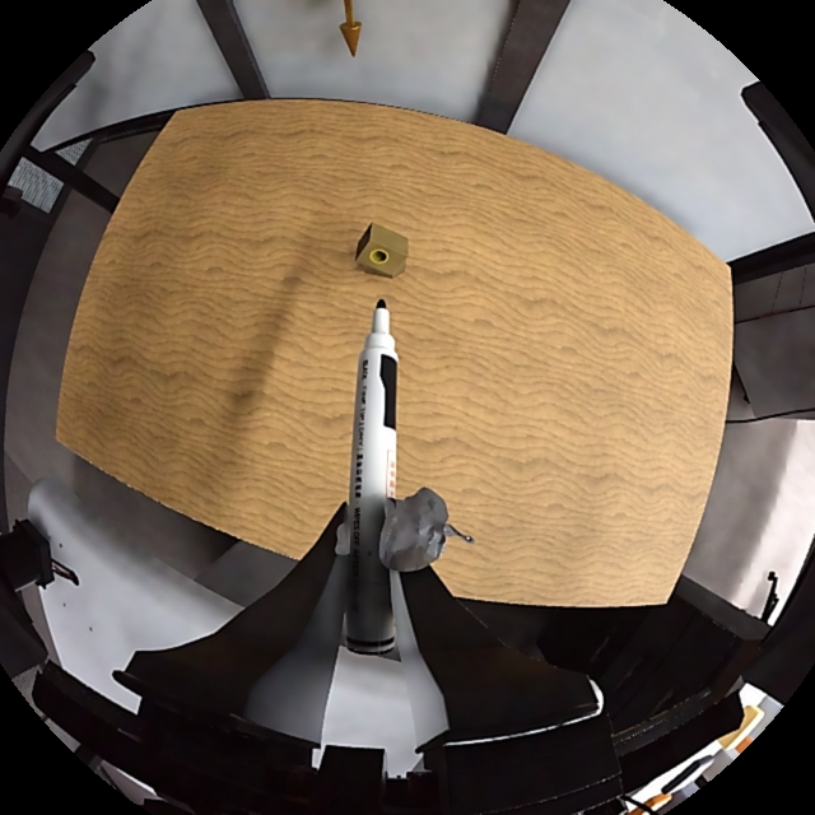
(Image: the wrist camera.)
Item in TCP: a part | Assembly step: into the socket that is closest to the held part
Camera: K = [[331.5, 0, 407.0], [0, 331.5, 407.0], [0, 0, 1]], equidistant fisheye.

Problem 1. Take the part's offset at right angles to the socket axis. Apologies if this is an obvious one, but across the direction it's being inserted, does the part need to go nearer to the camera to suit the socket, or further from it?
further

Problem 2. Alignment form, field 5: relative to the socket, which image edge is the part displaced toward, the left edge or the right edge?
Right edge

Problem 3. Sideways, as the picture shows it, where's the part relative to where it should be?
Too far right

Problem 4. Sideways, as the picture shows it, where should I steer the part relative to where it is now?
Further left
